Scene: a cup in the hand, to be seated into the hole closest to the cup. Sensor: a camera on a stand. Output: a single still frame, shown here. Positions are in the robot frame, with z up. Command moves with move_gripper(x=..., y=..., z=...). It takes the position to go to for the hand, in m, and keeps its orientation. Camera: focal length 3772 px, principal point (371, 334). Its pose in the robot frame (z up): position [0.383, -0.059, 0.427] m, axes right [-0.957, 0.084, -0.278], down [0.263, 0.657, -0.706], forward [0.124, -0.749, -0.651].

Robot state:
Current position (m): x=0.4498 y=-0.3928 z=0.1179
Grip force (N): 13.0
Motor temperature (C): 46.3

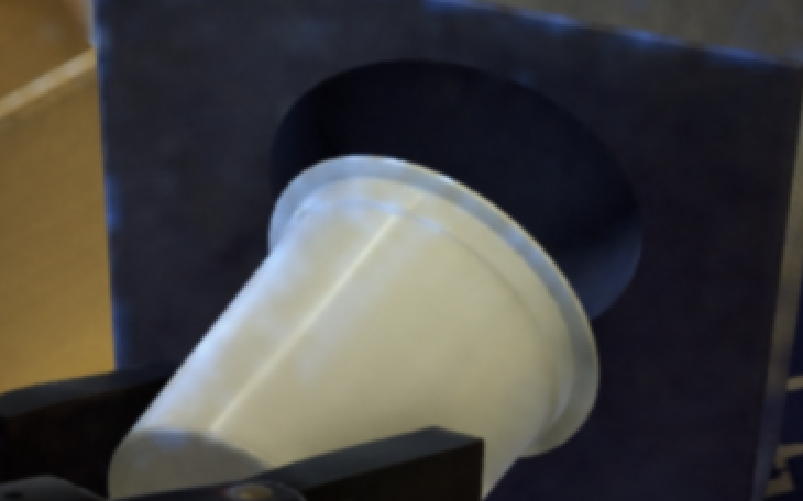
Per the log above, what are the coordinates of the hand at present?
x=0.4498 y=-0.3928 z=0.1179

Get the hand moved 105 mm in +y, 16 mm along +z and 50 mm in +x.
move_gripper(x=0.4998, y=-0.2878, z=0.1339)
